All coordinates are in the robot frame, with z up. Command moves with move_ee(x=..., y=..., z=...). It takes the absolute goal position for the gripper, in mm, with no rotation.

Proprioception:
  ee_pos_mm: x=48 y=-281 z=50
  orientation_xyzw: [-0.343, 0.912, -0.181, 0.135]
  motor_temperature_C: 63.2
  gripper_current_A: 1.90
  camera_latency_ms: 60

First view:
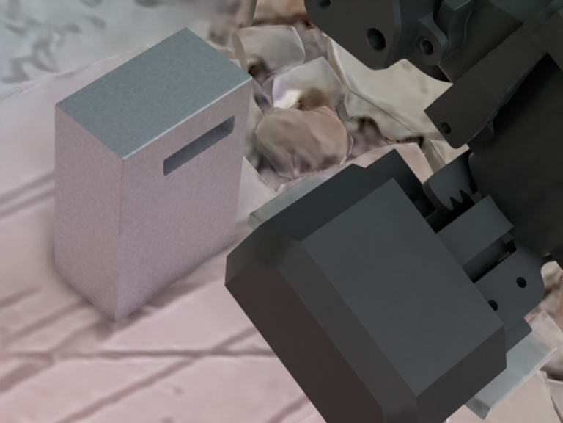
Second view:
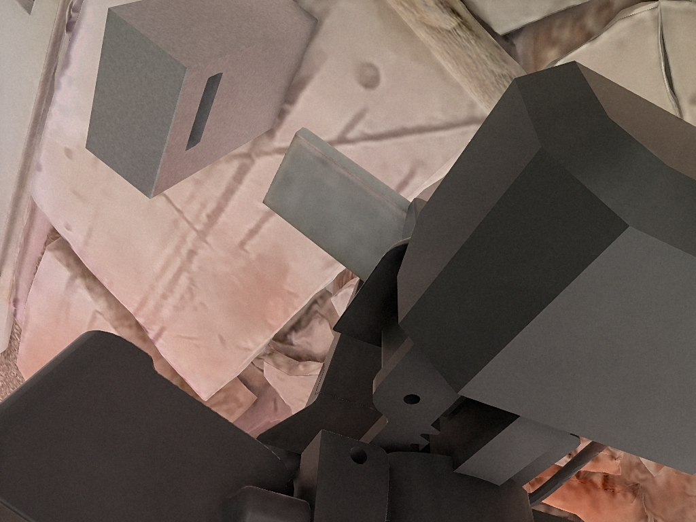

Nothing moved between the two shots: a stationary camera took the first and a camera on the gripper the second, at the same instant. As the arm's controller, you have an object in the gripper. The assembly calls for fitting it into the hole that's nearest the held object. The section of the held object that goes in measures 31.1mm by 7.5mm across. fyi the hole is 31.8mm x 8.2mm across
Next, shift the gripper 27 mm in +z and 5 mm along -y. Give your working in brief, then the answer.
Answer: Now at x=48 y=-281 z=50
Move by x=0 y=-5 z=27
x: 48 + 0 = 48
y: -281 - 5 = -286
z: 50 + 27 = 77
Answer: move_ee(x=48, y=-286, z=77)
